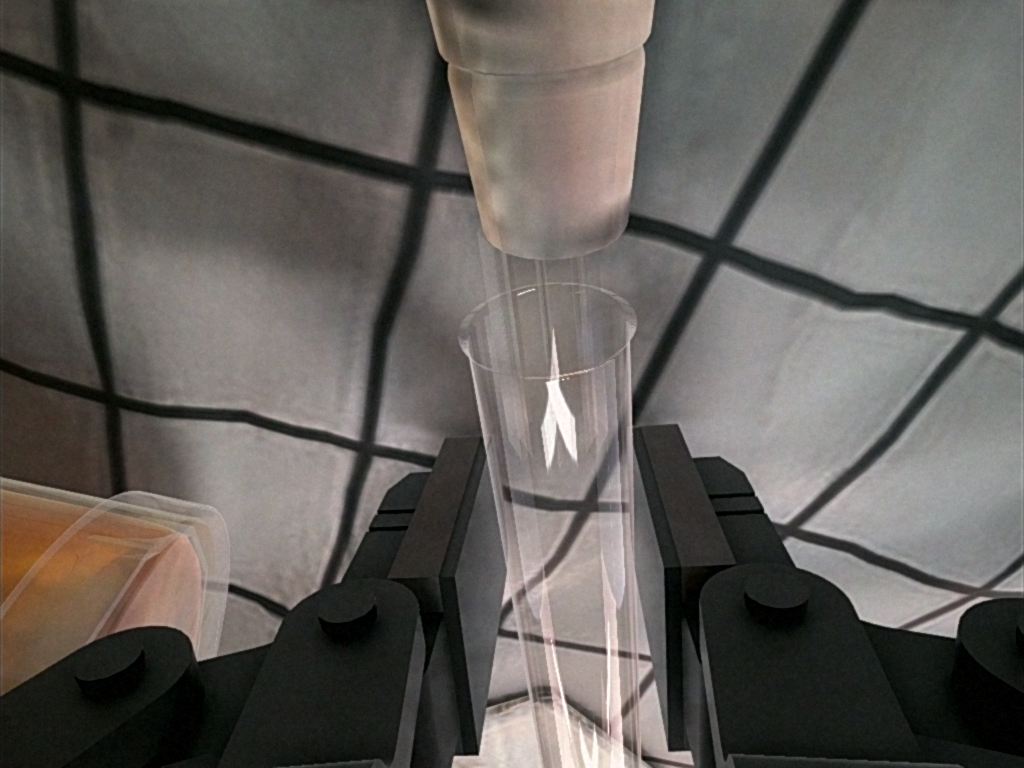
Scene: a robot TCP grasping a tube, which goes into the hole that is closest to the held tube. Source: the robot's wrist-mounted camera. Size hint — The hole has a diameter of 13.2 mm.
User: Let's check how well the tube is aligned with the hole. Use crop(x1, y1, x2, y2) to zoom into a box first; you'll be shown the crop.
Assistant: crop(290, 80, 770, 560)
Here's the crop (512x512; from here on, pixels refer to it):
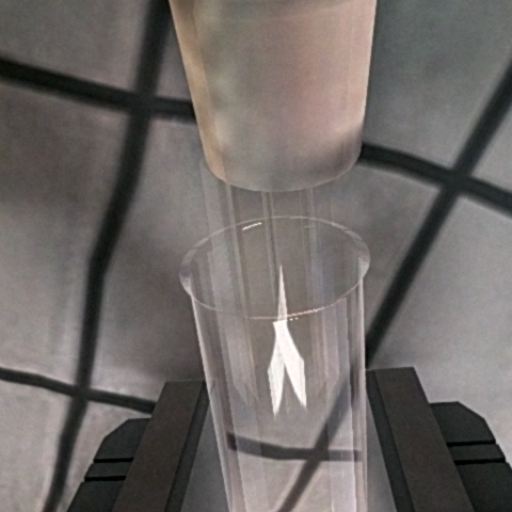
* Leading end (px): (263, 154)
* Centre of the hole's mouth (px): (282, 154)
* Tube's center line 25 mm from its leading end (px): (283, 351)
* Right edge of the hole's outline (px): (352, 148)
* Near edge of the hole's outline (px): (286, 189)
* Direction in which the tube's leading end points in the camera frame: [-0.11, -0.81, -0.57]
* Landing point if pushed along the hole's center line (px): (262, 141)
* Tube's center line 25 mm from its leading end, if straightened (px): (278, 340)
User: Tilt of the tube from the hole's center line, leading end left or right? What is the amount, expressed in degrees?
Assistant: 1 degree left
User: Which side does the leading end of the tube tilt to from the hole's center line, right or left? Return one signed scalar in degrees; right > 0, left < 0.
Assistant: -1
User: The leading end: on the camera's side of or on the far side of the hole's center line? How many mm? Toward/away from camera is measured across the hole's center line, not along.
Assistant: 3.0 mm to the far side
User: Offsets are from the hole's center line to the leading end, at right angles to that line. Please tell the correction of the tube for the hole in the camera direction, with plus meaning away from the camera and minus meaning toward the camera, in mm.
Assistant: -3.0 mm
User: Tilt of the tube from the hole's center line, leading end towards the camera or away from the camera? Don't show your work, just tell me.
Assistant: Away
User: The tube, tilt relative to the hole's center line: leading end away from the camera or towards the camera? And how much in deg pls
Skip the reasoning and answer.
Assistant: 5 degrees away
